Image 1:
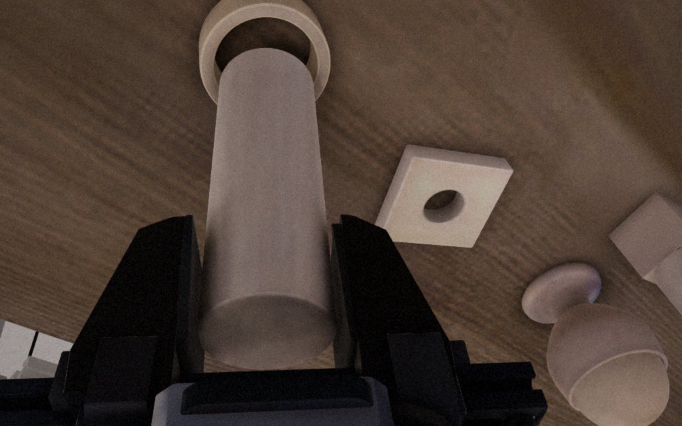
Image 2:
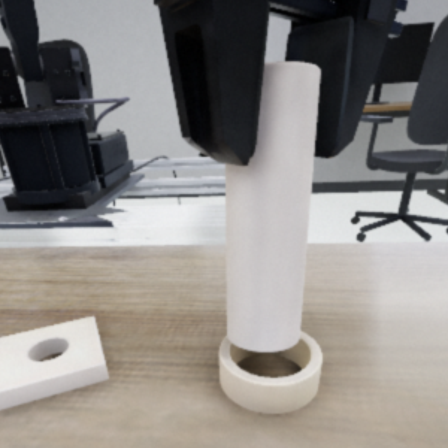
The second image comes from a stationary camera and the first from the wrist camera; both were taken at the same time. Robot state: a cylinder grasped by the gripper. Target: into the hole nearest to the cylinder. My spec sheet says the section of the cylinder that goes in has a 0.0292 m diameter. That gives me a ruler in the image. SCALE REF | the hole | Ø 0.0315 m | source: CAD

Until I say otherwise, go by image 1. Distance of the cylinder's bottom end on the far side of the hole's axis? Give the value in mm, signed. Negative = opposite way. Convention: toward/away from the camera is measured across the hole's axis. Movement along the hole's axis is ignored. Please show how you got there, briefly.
Image 1: leading end at (267, 89), hole at (266, 68)
Image 2: leading end at (262, 334), hole at (269, 349)
Let g be the gap along the axis, d the offset away from image 1's camera, and s the offset to the right in image 1
s ≈ -1.3 mm
In image 1 it looks 6.0 mm out along the axis: 0.45 g + 0.89 d + 0.01 s = 6.0
In image 2 it looks 5.6 mm out along the axis: 0.8 g + 0.35 d - 0.49 s = 5.6
Solving: g = 4.2 mm, d = 4.6 mm
Answer: 4.6
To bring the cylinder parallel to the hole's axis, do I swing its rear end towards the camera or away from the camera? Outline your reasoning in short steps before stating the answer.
If it were straight, the cylinder would be seen about 28° from end-on
It's seen about 34° from end-on
Its rear end leans 34 - 28 = 6° away from the camera, so its leading end points towards the camera
Answer: towards
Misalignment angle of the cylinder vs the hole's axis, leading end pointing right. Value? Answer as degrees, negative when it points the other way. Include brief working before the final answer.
Leading end at (267, 89)
50 mm back along its center line: (268, 201)
If it were straight, that would be at (287, 184)
The difference has a component of 22.5 px left
At about 3.98 px/mm, that's 22.5 / 3.98 = 5.7 mm
Its rear end leans asin(5.7 / 50) = 7° that way, so its leading end points right
Answer: 7
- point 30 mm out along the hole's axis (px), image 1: (277, 117)
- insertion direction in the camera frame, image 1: [-0.19, -0.63, 0.75]
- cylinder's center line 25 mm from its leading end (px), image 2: (264, 275)
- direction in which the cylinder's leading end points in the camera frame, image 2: [0.03, 0.92, 0.39]
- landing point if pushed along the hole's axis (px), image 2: (262, 343)
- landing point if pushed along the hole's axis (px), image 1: (265, 82)
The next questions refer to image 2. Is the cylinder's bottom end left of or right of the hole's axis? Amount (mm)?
3.0 mm left
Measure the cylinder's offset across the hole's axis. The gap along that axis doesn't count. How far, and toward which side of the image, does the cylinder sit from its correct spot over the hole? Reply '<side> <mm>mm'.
left 3.0mm
